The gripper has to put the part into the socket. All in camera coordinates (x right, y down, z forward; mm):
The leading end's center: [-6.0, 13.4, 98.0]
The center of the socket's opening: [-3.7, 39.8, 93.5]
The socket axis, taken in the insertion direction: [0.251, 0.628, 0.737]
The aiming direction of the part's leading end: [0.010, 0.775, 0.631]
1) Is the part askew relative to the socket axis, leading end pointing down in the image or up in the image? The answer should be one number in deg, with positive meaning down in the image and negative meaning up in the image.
10

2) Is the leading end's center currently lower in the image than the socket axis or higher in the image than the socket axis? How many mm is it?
higher, 23.0 mm

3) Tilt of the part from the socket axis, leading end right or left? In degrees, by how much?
left, 14°

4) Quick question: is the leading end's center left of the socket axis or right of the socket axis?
right
